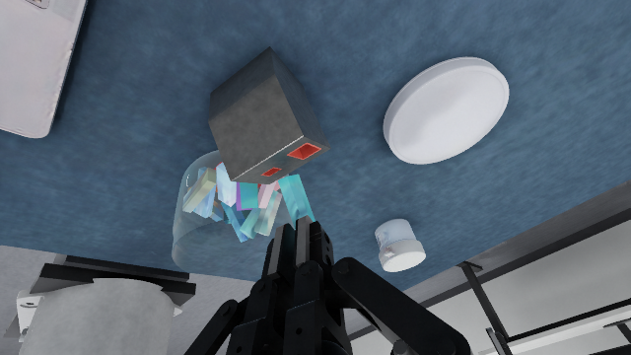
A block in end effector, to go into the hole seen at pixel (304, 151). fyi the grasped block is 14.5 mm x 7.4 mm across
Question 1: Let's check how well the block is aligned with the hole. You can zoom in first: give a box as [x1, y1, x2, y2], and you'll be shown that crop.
[220, 110, 340, 230]
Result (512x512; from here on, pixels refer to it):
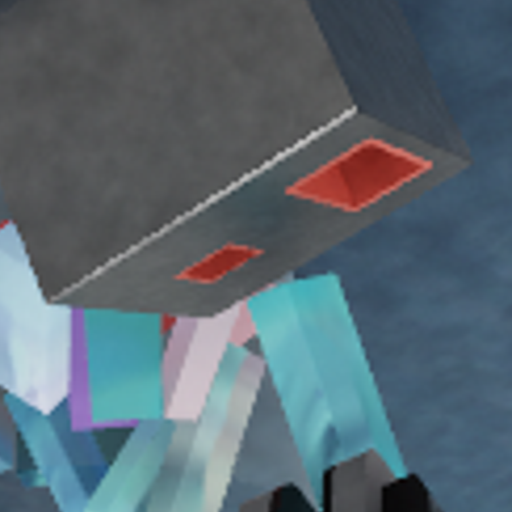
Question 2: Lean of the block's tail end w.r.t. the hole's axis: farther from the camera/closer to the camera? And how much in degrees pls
Farther, 11 deg
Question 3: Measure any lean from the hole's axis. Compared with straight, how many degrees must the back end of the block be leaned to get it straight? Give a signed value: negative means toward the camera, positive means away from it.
-11°
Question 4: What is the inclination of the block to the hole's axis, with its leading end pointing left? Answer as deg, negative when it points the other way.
-4
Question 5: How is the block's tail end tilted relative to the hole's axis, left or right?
Left
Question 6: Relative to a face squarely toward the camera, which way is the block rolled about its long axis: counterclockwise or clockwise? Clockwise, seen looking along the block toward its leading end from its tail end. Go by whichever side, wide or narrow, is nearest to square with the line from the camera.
Counterclockwise
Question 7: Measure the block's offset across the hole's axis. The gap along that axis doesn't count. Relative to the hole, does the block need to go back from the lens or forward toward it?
Forward toward the lens, 8 mm.
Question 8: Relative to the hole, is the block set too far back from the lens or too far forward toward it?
Too far back from the lens, 8 mm.
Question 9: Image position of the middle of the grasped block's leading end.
[291, 285]
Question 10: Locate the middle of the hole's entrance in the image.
[362, 177]
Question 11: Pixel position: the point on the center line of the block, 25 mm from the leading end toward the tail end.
[348, 448]
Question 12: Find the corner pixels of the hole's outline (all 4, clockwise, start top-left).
[294, 189], [369, 143], [425, 166], [356, 207]
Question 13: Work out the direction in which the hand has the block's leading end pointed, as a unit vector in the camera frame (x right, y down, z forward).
[-0.34, -0.94, 0.05]
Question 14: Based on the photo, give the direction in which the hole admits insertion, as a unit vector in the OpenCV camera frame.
[-0.40, -0.88, 0.24]
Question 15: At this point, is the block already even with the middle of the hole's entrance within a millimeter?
No
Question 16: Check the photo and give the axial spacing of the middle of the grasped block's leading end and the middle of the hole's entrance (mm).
8 mm
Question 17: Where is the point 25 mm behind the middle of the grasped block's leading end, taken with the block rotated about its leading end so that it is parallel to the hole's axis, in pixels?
[358, 442]
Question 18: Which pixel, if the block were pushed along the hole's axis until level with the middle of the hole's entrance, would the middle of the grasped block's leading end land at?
[271, 238]
